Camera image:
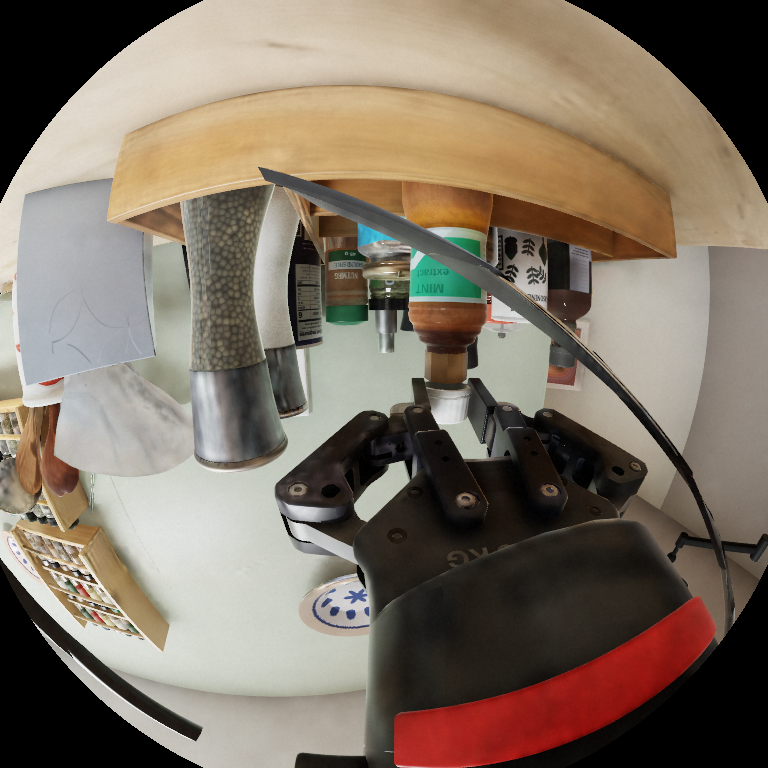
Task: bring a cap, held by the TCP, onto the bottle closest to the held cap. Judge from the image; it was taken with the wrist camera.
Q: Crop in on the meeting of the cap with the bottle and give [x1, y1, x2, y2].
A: [400, 350, 500, 450]
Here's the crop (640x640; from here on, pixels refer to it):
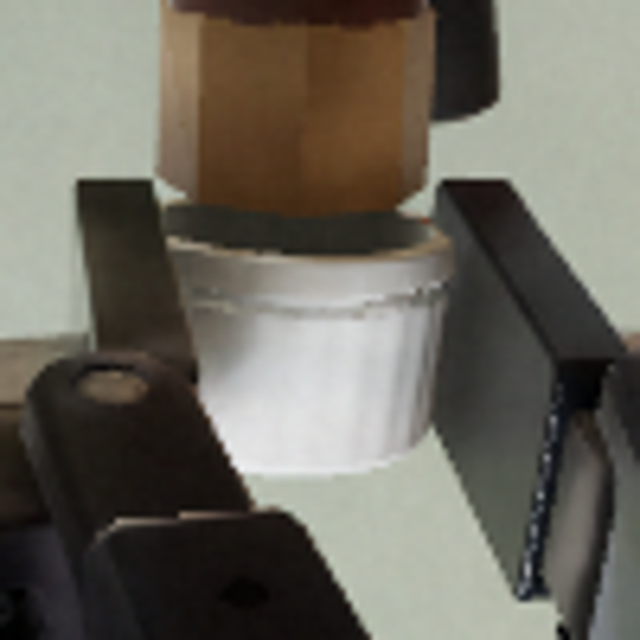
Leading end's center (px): (290,224)
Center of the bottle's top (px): (291,181)
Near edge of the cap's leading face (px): (288,260)
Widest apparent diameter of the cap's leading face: 334 px
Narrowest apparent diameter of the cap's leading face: 66 px
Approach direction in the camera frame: [-0.01, -0.97, -0.26]
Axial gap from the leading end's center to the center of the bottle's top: 3.1 mm
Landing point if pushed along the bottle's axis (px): (291,190)
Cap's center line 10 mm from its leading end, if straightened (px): (284,330)

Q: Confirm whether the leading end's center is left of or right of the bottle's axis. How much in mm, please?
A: 0.0 mm

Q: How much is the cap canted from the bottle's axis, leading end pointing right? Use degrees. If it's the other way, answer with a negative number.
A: 0

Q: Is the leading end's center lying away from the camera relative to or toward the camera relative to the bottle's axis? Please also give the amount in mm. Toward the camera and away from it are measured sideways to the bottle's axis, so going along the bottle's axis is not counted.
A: Unclear from this view: probably between 12.0 mm toward and 1.0 mm toward. I'd look again from closer, or from another side.

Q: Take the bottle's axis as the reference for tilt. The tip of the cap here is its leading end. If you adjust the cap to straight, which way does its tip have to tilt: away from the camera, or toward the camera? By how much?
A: Toward the camera, 4 degrees
